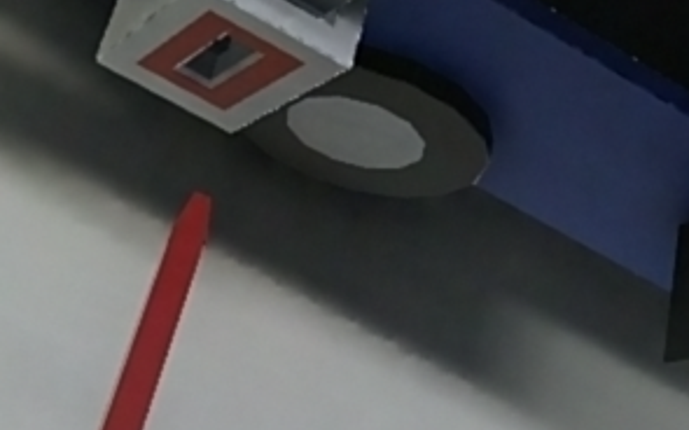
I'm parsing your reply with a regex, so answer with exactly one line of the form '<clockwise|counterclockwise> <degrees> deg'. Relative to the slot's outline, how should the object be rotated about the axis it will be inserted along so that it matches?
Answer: clockwise 18 deg
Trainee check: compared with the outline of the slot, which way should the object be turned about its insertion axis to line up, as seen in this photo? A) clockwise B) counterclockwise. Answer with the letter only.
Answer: A
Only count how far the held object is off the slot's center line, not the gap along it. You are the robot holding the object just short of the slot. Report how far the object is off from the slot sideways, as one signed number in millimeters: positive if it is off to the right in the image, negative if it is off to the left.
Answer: +3.4 mm
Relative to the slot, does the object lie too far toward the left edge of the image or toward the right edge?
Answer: It lies too far toward the right edge.
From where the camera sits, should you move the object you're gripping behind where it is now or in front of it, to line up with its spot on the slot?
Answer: Behind
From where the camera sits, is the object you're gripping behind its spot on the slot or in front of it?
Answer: In front
